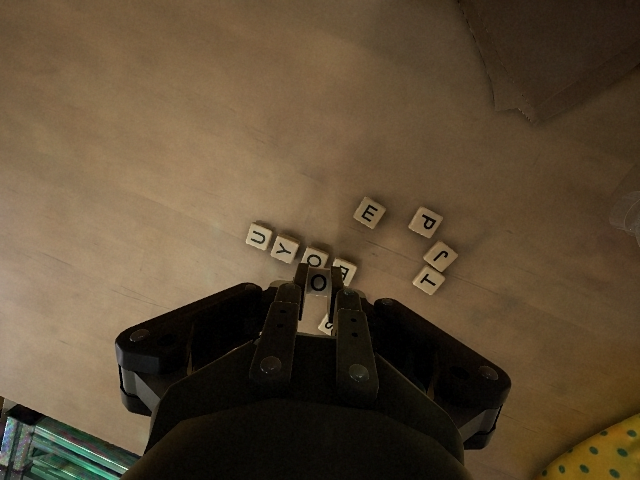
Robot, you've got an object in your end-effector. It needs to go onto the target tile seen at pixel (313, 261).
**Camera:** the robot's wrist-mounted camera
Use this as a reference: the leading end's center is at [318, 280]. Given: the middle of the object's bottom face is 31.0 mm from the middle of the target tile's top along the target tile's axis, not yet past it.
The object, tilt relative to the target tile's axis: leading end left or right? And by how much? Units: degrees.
Can't tell exactly from this view: probably between 18° left and 10° right. A closer look or another angle would help.
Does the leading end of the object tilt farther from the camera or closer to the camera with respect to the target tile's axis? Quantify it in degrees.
Can't tell exactly from this view: somewhere between 8° closer and 21° farther. I'd look again from closer, or from another side.
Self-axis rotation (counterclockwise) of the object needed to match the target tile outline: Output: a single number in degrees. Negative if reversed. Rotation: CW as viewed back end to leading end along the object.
-16
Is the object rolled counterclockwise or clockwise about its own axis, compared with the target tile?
Counterclockwise
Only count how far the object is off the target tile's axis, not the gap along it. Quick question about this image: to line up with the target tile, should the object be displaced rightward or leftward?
It should be displaced leftward.
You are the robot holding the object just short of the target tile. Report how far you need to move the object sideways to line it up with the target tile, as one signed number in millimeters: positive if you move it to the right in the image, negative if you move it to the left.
-7.9 mm
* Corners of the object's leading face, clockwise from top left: [306, 265], [333, 268], [330, 295], [303, 292]
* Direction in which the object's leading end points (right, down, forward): [0.05, -0.11, 0.99]
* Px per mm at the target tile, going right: 1.2
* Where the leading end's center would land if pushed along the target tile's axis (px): [322, 265]
